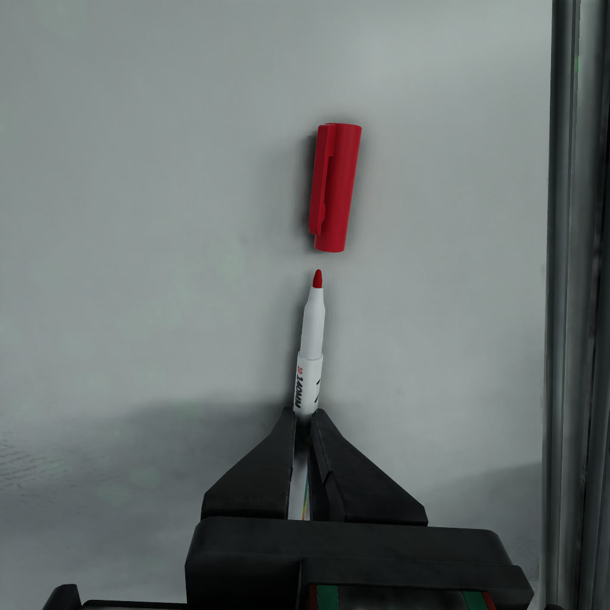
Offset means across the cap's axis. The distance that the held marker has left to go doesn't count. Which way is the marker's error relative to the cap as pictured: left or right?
Left
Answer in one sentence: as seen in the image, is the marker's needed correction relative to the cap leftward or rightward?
Its needed correction is rightward.
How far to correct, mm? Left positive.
-3 mm
